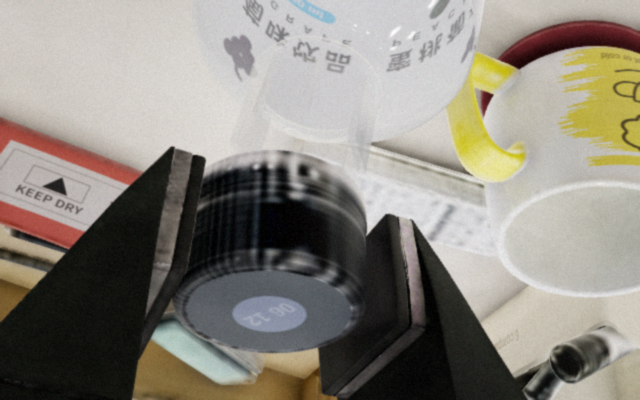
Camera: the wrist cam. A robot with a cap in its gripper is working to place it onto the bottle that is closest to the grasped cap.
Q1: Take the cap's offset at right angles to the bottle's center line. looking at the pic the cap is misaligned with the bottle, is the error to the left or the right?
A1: to the left
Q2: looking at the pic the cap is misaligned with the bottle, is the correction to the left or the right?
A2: to the right
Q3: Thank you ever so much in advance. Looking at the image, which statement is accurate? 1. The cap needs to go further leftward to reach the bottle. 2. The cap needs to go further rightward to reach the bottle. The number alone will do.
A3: 2
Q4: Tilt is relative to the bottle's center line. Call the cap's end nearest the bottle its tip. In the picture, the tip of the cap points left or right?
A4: left
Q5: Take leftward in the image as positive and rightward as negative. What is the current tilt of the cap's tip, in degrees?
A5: 10°
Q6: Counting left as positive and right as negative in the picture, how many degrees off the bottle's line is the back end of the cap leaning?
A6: -10°
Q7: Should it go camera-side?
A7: No.
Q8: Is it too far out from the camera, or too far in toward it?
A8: Too far in toward the camera, 2 mm.
